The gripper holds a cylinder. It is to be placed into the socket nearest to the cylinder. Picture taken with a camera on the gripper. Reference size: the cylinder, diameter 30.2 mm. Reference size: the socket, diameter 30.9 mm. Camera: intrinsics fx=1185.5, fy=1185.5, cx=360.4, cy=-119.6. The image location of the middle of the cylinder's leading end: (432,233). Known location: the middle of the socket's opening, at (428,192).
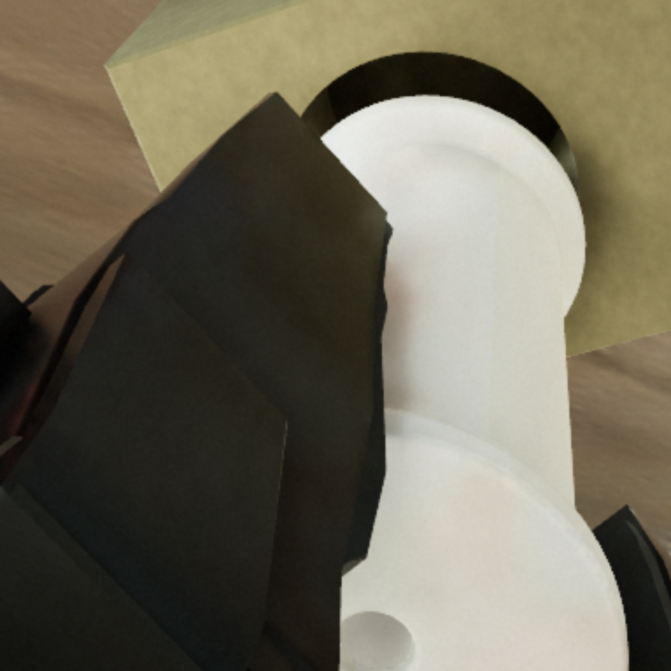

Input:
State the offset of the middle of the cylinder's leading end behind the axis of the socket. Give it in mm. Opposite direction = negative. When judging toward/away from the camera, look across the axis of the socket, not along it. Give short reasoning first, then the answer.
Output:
Leading end at (432,233), socket at (428,192)
Gap along the axis ≈ 3.2 mm
Pushed straight in, it lands at (435,218)
Its miss has a component of 24.3 px away from the viewer
Scale that way ≈ 8.78 px/mm
Offset = 24.3 / 8.78 = 2.8 mm
=> 2.8
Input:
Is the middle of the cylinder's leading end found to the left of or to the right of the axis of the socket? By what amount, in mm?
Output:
1.0 mm right
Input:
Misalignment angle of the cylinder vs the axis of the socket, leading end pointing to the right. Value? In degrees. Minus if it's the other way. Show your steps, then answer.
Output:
Leading end at (432,233)
30 mm back along its center line: (405,431)
If it were straight, that would be at (405,431)
The difference has a component of 0.7 px to the left
At about 13.08 px/mm, that's 0.7 / 13.08 = 0.1 mm
Its back end leans asin(0.1 / 30) = 0° that way
=> 0
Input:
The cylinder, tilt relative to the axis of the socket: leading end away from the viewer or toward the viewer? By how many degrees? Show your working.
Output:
If it were straight, the cylinder would be seen about 29° from end-on
It's seen about 29° from end-on
Its back end leans 29 - 29 = 0°
=> 0°
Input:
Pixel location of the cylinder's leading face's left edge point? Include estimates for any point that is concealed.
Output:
(286,208)
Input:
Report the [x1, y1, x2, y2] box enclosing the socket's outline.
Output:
[282, 51, 580, 326]
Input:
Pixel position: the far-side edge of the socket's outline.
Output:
(409,323)
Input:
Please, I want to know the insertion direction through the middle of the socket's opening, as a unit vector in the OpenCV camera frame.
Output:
[0.13, -0.22, 0.97]
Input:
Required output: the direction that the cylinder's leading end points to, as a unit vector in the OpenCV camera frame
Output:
[0.13, -0.22, 0.97]
